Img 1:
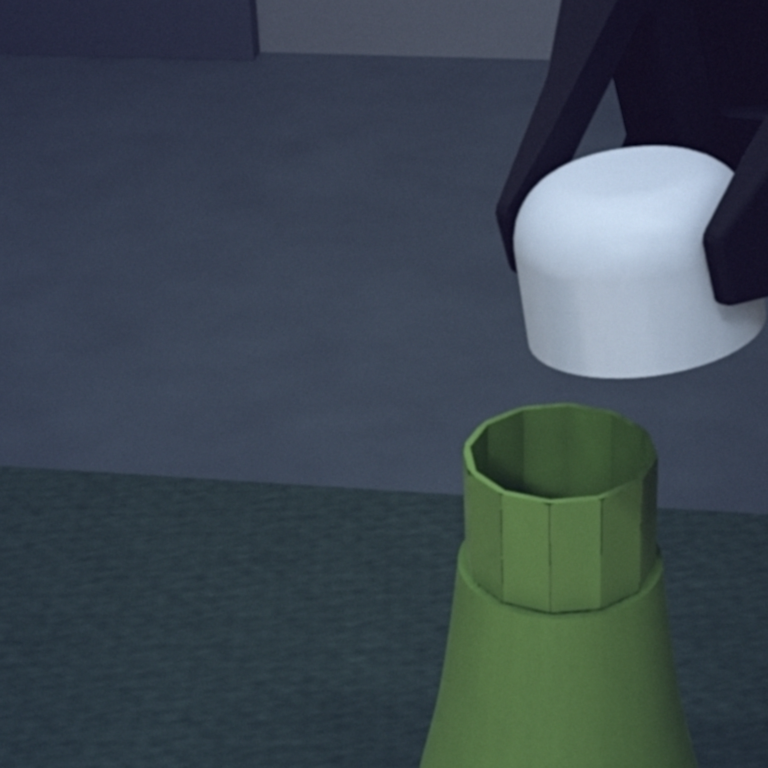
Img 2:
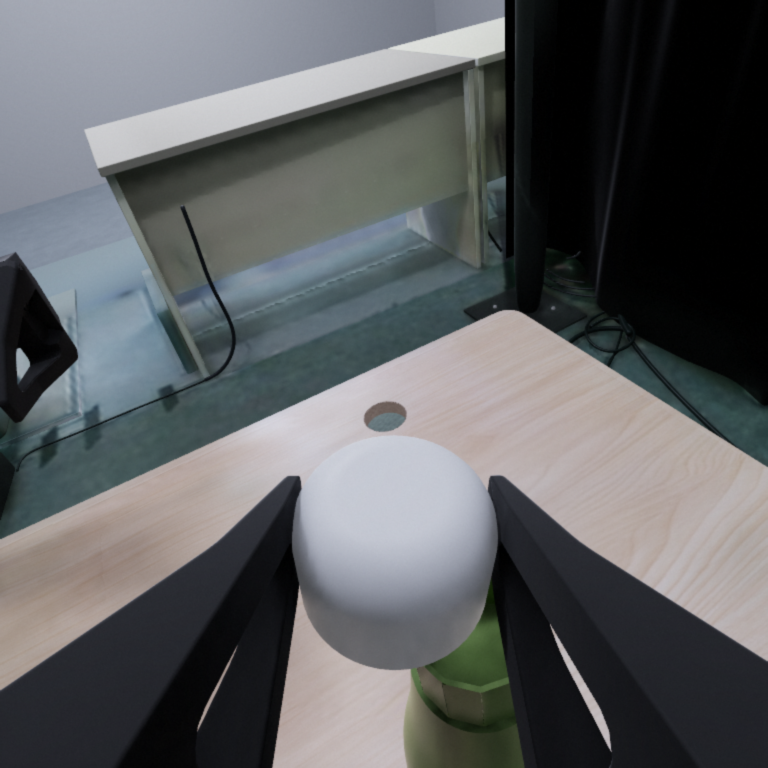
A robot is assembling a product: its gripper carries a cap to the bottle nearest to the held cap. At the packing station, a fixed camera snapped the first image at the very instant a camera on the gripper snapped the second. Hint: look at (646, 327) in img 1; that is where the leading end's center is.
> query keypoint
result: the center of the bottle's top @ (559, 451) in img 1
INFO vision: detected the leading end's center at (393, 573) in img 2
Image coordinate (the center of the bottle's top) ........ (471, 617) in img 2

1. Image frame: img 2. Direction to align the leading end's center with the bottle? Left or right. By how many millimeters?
Right, 17.4 mm

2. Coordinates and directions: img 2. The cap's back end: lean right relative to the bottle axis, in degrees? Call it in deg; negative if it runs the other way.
+9

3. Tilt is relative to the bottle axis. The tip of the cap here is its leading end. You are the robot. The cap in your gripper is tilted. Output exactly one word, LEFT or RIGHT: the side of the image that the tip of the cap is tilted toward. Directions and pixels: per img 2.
LEFT

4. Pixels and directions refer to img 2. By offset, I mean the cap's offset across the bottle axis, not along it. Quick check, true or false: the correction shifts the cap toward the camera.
False
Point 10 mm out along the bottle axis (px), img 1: (559, 406)
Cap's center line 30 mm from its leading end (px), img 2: (396, 490)
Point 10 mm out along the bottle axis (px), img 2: (470, 598)
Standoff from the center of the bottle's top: 30.9 mm
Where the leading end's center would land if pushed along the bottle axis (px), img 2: (409, 632)
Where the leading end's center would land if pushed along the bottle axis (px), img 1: (643, 471)
